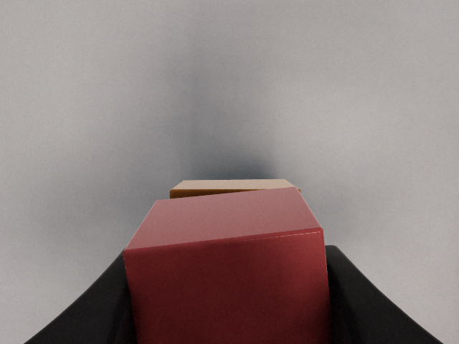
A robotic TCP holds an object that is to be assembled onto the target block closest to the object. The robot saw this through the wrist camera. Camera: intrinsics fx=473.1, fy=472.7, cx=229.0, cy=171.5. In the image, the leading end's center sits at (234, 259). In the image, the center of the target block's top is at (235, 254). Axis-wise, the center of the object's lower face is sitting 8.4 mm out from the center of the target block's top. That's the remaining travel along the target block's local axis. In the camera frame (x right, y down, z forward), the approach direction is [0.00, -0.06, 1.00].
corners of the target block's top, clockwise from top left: (168, 189), (302, 188), (301, 318), (170, 319)
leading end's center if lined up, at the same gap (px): (236, 261)
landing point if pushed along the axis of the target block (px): (234, 253)
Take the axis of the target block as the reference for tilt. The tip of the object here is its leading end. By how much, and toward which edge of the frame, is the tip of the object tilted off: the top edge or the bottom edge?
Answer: 7° toward the top edge
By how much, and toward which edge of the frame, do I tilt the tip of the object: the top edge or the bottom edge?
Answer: 7° toward the bottom edge
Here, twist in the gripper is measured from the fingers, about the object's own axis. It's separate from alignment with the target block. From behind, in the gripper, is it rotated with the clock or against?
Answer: against
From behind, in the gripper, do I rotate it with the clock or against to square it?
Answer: with
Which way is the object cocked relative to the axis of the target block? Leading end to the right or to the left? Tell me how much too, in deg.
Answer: 0 deg
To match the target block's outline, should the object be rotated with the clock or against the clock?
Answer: with
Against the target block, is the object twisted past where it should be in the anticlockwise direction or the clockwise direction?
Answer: anticlockwise
